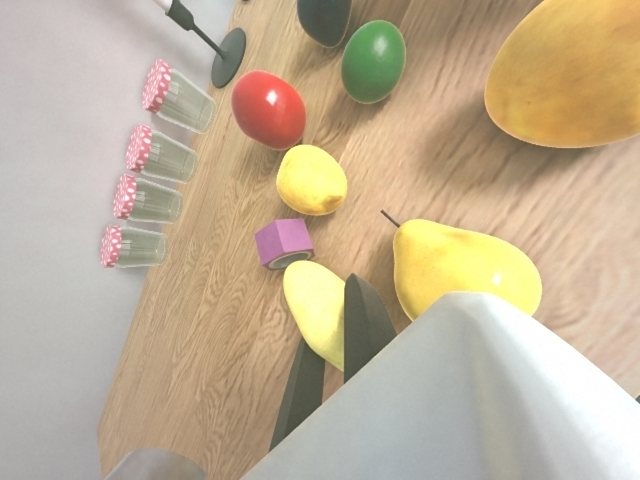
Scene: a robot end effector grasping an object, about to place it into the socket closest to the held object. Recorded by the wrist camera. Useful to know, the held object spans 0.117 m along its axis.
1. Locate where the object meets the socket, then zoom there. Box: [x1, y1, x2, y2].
[220, 230, 350, 360]
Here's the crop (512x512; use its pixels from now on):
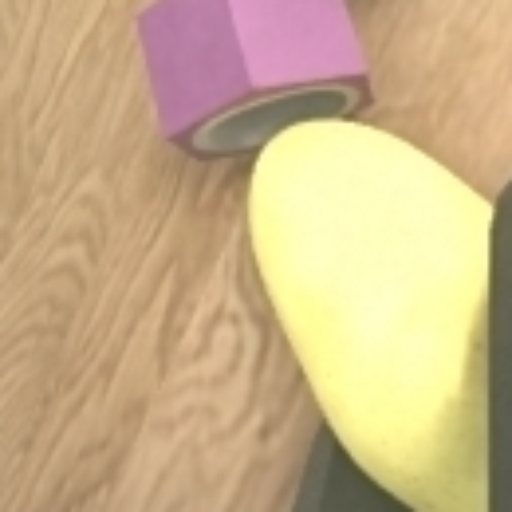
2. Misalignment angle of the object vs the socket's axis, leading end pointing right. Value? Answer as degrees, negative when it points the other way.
-22
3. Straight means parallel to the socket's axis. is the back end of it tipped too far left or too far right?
right
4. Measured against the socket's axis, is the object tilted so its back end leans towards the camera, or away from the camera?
Towards
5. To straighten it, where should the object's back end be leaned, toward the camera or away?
It should be leaned away from the camera.
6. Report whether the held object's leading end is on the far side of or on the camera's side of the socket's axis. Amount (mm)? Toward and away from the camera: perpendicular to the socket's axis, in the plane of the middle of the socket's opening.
Hard to tell from this view: probably between 14 mm to the camera's side and 1 mm to the far side. A closer look or another angle would help.
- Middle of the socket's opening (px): [277, 120]
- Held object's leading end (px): [278, 139]
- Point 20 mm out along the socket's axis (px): [299, 194]
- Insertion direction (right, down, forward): [-0.31, -0.89, 0.33]
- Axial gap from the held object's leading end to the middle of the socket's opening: 6 mm
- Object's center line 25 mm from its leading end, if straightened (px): [306, 237]
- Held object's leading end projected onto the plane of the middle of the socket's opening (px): [272, 117]
